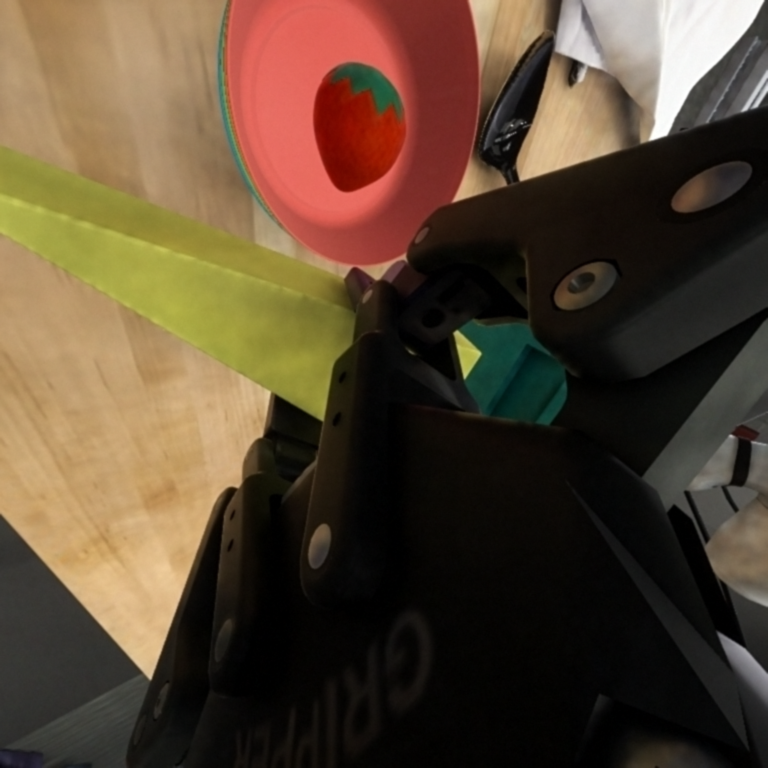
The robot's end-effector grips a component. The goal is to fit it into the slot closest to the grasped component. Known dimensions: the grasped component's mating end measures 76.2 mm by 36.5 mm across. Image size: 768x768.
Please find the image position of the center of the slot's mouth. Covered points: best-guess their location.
(519, 400)
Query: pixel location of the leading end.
(423, 394)
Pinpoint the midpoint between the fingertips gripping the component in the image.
(333, 337)
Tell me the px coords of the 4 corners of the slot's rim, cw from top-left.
(526, 343), (573, 368), (511, 455), (475, 425)
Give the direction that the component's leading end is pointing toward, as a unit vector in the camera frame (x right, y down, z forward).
[0.85, 0.14, 0.51]
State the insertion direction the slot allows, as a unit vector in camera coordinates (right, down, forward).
[0.75, 0.06, 0.66]
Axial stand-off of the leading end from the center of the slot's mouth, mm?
109 mm
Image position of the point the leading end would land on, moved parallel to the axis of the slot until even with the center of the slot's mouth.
(518, 399)
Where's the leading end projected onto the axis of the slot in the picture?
(423, 395)
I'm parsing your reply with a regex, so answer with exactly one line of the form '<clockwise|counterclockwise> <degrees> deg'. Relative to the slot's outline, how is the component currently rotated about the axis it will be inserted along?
clockwise 7 deg
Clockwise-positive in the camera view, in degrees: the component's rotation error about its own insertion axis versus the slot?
7°
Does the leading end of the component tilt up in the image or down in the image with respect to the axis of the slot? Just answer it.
Down
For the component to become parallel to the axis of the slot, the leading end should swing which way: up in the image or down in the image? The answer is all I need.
Up
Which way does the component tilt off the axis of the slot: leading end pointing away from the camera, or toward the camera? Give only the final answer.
Toward
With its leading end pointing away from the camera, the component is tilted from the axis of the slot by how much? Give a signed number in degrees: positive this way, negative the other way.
-10
